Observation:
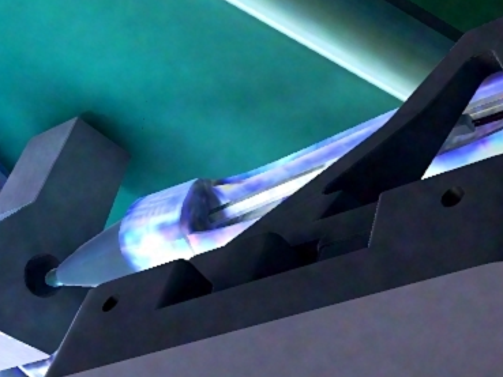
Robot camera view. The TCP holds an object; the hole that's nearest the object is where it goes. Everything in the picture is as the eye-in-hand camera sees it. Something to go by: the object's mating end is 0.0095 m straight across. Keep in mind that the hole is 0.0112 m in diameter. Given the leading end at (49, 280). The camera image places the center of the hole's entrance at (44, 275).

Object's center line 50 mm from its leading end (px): (204, 219)
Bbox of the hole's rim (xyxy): [23, 253, 64, 297]
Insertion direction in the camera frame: [-0.83, 0.32, 0.46]
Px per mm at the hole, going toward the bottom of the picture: 4.0
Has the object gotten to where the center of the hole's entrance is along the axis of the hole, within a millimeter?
Yes
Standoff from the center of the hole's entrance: 1.0 mm
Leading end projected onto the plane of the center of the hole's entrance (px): (46, 281)
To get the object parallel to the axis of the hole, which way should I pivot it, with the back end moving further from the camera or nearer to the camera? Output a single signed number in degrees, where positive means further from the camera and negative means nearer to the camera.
-8
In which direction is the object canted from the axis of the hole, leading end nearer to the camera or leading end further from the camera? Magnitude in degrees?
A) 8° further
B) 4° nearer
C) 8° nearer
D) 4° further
C
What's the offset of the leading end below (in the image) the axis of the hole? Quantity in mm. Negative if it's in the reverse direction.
1.5
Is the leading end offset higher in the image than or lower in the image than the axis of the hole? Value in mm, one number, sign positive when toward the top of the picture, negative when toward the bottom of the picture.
-1.5
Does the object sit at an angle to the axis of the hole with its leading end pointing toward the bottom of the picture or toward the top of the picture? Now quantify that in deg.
Down, 2°
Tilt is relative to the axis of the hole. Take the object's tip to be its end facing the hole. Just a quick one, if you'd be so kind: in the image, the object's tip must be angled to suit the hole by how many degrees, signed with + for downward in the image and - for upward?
-2°
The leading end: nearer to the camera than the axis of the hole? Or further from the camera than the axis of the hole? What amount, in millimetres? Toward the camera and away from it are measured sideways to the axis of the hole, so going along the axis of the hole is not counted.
Further, 0.1 mm
